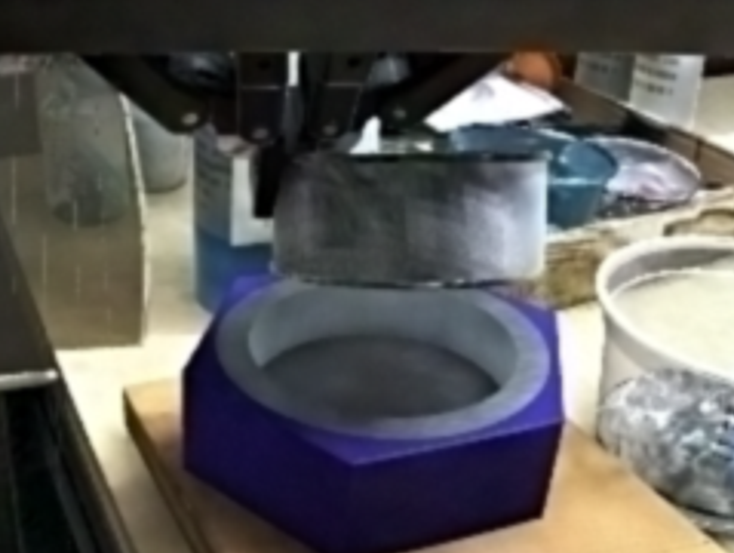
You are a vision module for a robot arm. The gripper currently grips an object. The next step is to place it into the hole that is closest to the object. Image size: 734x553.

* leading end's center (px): [408, 270]
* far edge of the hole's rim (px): [390, 281]
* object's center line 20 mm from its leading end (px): [409, 204]
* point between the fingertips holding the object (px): [275, 195]
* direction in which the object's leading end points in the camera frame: [0.00, 1.00, 0.04]
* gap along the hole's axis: 27 mm
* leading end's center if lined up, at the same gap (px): [390, 264]
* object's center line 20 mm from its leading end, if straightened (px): [413, 209]
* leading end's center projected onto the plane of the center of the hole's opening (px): [400, 347]
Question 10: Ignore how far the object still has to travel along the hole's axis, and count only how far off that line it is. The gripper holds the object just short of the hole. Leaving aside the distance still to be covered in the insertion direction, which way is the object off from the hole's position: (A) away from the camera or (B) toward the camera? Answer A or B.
B
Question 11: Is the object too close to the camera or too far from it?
Too close
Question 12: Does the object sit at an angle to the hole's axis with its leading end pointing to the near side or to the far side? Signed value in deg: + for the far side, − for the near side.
-18
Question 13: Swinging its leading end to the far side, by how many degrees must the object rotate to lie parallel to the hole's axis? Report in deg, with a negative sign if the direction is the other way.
+18
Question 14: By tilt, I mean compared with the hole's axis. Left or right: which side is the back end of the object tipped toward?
Left
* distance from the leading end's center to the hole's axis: 6 mm
